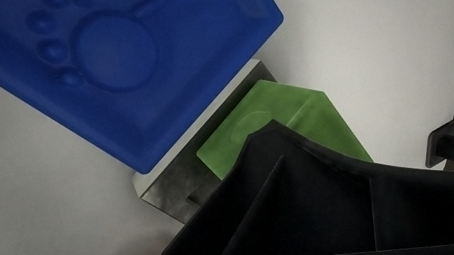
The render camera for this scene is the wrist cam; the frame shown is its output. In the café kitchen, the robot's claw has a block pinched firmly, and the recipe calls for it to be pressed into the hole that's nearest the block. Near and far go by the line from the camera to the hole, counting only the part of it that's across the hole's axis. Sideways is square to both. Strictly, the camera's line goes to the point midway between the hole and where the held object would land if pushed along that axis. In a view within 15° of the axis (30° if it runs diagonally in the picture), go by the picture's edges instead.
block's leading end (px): (257, 143)
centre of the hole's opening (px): (246, 186)
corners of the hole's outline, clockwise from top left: (248, 126), (296, 175), (243, 239), (184, 200)
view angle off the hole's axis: 39 degrees
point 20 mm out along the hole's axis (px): (262, 201)
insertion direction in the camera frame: [-0.50, -0.31, 0.81]
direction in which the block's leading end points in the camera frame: [-0.48, -0.30, 0.83]
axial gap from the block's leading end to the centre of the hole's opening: 4.2 mm
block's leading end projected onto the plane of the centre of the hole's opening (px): (254, 141)
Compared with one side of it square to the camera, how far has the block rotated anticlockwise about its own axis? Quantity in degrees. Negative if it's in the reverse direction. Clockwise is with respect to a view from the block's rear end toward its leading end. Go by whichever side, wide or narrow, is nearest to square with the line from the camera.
-12
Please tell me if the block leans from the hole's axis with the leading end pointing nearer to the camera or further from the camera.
further
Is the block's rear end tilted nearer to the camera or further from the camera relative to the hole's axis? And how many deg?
nearer, 2 degrees
